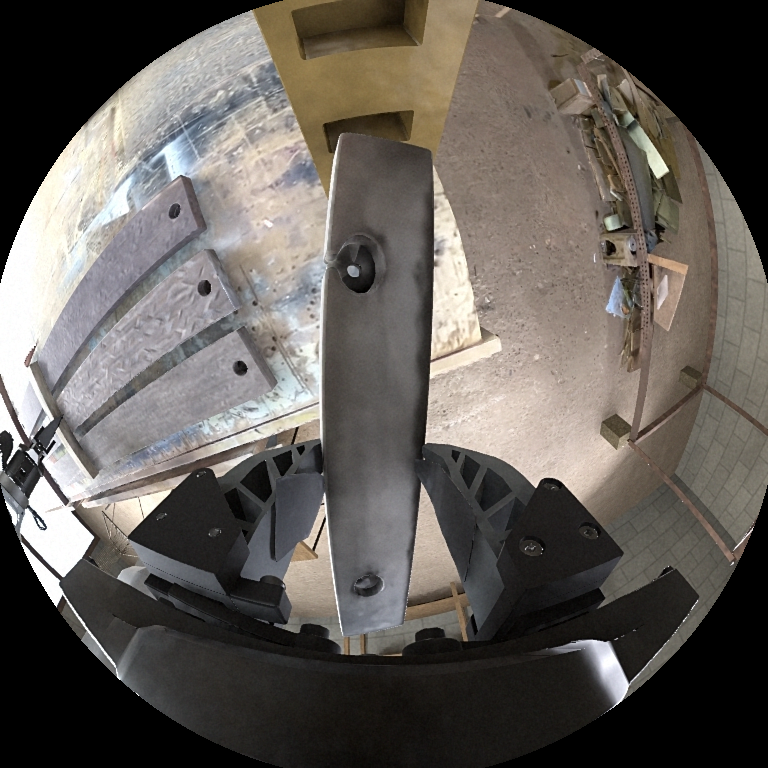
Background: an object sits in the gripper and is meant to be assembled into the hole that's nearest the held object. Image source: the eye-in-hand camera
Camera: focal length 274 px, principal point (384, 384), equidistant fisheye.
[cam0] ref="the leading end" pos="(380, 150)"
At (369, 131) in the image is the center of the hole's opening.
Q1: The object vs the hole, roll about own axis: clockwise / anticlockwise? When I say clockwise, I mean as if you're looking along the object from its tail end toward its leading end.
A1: Clockwise
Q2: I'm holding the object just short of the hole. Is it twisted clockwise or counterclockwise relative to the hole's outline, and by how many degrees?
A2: Clockwise, 16 degrees.
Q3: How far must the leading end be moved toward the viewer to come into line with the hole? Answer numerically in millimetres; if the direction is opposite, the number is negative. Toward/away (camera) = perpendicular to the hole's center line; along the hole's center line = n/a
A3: -4
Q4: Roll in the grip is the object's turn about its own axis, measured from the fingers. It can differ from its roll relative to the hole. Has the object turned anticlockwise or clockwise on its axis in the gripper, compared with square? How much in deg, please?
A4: Clockwise, 16°
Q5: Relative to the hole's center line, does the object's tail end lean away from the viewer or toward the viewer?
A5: Away
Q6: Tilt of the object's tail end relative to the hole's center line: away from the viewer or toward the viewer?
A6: Away
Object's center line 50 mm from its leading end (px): (377, 244)
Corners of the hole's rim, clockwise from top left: (320, 124), (414, 109), (410, 140), (329, 154)
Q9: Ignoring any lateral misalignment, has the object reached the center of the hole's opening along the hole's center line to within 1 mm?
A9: No
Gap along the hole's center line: 19 mm
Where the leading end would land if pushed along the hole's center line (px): (372, 125)
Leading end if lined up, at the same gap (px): (376, 156)
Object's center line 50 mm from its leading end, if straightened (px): (407, 239)
